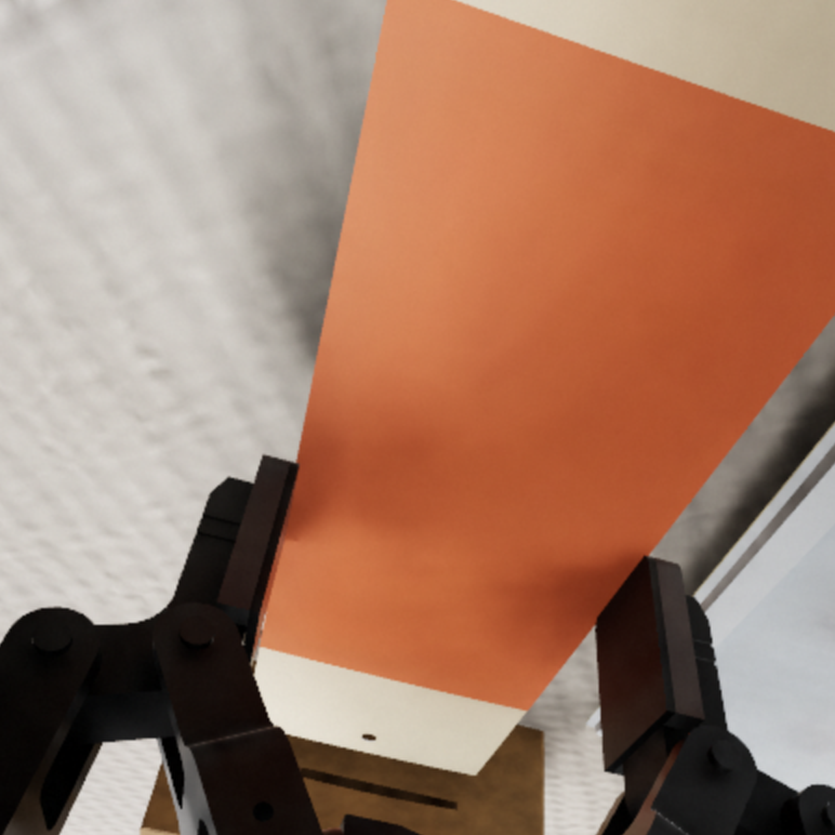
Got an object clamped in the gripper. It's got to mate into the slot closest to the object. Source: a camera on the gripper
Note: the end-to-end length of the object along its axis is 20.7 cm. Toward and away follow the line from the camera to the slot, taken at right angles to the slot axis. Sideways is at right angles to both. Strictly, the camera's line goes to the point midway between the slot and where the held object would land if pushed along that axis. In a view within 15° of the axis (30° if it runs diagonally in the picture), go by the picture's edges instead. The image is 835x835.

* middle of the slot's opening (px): (345, 782)
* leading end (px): (361, 750)
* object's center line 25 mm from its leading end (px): (382, 706)
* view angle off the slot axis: 27°
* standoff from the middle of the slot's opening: 16 mm
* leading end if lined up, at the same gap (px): (357, 758)
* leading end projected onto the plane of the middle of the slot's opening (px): (349, 774)
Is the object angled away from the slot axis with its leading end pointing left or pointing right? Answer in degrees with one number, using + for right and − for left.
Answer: 1
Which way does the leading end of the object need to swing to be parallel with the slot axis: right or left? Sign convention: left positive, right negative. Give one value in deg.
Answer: 1
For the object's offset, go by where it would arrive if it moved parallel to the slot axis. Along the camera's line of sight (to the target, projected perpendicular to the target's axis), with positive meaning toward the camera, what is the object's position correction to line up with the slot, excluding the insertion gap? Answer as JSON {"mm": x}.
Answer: {"mm": 3}
